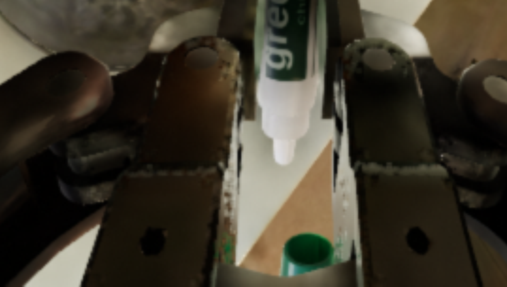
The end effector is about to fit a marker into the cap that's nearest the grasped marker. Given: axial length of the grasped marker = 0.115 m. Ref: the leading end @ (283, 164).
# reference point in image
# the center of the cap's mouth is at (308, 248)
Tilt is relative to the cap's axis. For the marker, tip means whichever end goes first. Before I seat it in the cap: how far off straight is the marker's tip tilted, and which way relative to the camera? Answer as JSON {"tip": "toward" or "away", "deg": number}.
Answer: {"tip": "away", "deg": 12}
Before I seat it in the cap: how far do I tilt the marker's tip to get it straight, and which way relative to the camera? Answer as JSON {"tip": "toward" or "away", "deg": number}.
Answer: {"tip": "toward", "deg": 12}
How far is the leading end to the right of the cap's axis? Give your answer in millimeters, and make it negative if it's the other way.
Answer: -8.2
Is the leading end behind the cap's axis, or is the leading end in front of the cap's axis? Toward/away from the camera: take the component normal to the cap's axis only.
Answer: In front
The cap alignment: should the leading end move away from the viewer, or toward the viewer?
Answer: Away
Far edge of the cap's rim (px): (308, 234)
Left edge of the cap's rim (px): (286, 248)
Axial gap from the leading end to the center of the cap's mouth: 28.0 mm
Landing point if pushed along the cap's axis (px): (279, 261)
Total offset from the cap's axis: 10.0 mm
